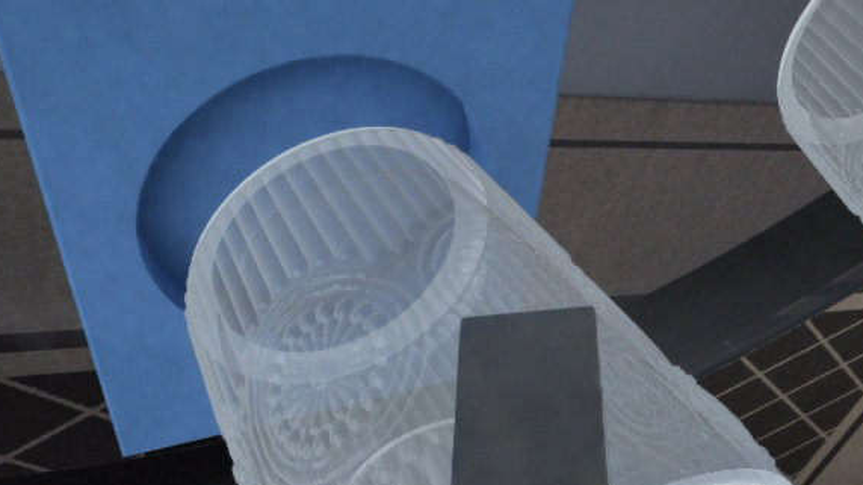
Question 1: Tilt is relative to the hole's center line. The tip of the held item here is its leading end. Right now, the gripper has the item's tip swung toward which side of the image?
Left
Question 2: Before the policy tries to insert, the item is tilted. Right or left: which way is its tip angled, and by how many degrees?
Left, 7 degrees
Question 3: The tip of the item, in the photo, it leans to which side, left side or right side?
left
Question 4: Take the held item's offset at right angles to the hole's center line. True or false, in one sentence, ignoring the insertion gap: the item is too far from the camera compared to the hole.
True, it is too far from the camera.
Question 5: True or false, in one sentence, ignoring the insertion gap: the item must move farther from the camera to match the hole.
False, it must not move farther from the camera.
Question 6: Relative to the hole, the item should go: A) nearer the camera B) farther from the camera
A
